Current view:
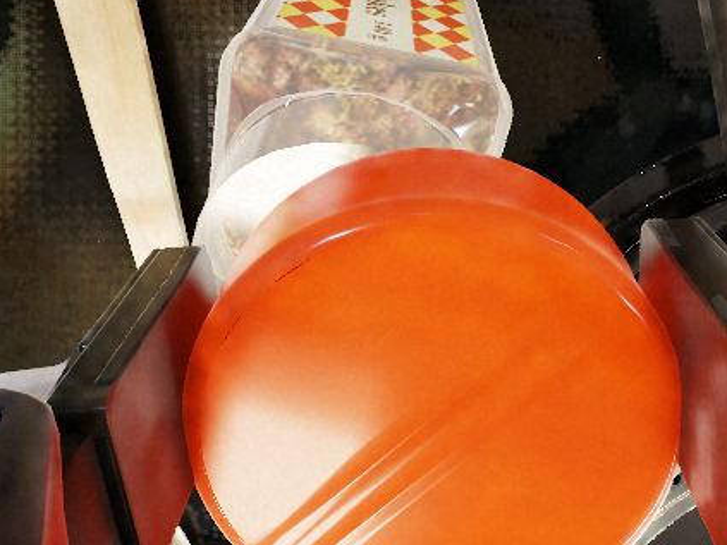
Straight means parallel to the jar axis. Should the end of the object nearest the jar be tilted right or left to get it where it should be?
left
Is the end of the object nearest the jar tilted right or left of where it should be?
right
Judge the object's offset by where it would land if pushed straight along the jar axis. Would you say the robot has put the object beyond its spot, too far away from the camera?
No
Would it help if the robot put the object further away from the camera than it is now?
Yes
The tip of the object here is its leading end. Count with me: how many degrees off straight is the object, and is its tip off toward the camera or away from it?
11 degrees, away from the camera.
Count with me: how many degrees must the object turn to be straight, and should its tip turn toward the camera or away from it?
11 degrees, toward the camera.
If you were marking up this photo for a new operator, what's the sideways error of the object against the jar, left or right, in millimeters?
Right, 14 mm
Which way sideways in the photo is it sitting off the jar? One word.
right
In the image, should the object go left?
Yes
